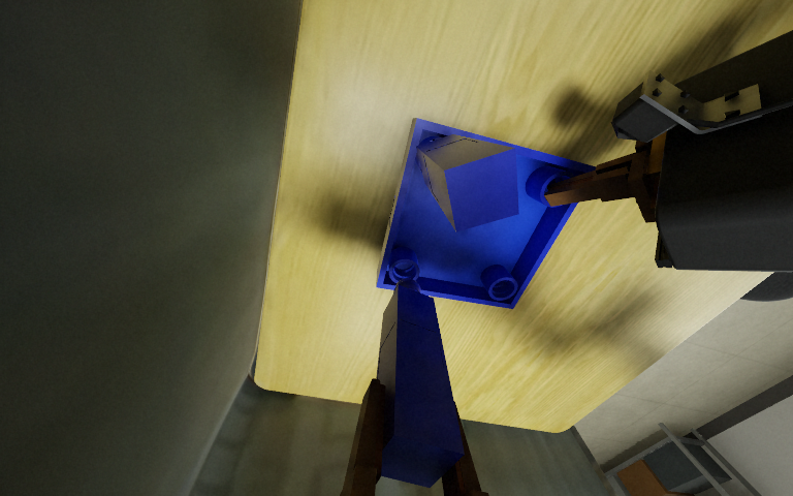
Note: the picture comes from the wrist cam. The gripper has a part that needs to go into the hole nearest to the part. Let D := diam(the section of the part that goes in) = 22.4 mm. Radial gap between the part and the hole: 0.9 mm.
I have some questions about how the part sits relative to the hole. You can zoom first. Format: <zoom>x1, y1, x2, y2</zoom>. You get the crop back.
<zoom>320, 210, 490, 380</zoom>
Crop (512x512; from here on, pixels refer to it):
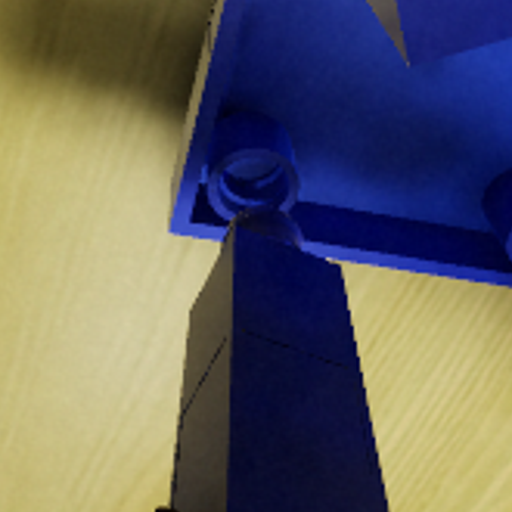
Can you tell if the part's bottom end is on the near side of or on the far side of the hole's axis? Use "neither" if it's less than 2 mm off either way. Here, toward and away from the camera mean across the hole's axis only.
near side
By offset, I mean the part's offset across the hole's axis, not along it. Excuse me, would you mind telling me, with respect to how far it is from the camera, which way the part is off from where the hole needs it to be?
Too near the camera
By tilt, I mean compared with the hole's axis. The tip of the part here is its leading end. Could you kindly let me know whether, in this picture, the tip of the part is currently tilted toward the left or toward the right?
The tip is tilted toward the right.
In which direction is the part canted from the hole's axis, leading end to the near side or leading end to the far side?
far side
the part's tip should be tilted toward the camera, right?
yes
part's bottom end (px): (262, 233)
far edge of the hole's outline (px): (257, 217)
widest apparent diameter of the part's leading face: 70 px
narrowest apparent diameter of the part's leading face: 59 px
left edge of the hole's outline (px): (217, 193)
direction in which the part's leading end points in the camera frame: [0.02, -0.42, 0.91]
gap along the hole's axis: 34.8 mm
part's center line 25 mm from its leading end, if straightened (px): (270, 294)
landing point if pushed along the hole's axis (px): (253, 168)
